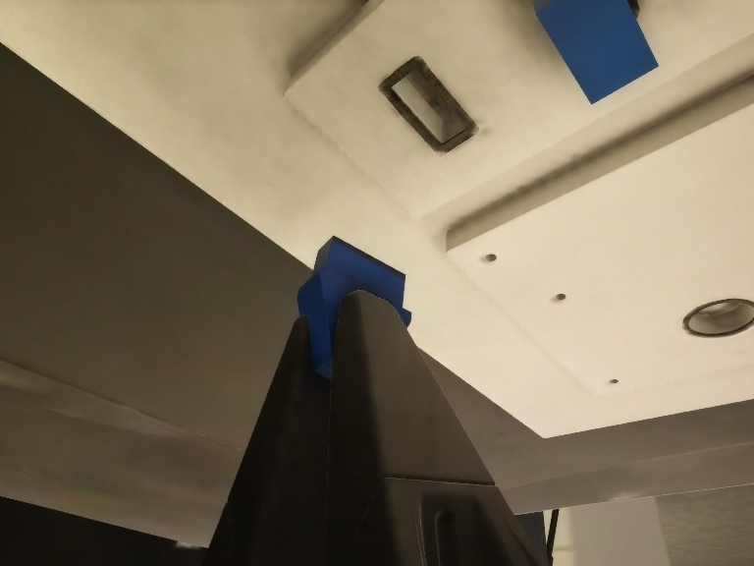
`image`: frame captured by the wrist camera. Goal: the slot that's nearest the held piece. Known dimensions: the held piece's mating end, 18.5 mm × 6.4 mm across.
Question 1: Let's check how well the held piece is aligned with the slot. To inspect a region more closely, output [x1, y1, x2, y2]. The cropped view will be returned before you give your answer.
[210, 0, 560, 350]
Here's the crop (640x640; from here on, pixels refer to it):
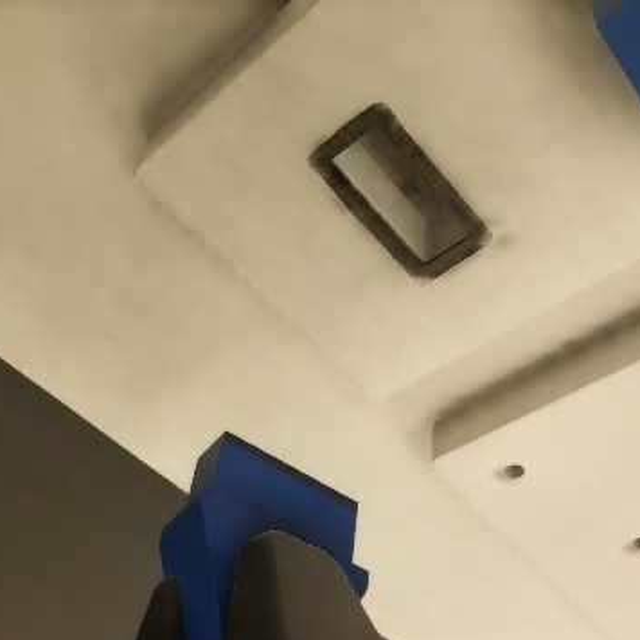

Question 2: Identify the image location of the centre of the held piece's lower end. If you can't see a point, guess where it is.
[279, 481]

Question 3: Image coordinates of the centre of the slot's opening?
[401, 200]

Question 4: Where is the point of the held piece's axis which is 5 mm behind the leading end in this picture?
[273, 515]

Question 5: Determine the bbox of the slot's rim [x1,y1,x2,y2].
[329, 124, 471, 267]

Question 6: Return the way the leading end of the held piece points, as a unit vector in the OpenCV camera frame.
[0.11, -0.79, 0.61]

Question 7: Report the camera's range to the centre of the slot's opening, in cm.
12.1 cm

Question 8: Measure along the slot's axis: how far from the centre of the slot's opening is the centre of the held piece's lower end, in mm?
35 mm

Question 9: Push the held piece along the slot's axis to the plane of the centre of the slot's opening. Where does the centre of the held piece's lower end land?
[311, 293]

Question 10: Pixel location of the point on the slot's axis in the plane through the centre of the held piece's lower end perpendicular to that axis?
[386, 392]

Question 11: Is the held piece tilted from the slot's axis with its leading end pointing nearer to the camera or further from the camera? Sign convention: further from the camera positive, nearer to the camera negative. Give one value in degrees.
-1

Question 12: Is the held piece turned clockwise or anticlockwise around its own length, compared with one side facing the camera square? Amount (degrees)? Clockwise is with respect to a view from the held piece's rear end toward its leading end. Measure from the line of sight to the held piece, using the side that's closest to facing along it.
Clockwise, 28 degrees

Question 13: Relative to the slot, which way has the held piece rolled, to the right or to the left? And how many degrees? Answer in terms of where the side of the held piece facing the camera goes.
Left, 12 degrees

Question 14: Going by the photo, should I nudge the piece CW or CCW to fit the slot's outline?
Nudge it 12° CW.

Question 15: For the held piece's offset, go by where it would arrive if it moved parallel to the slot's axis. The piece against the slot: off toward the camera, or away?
away

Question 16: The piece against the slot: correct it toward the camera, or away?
toward the camera
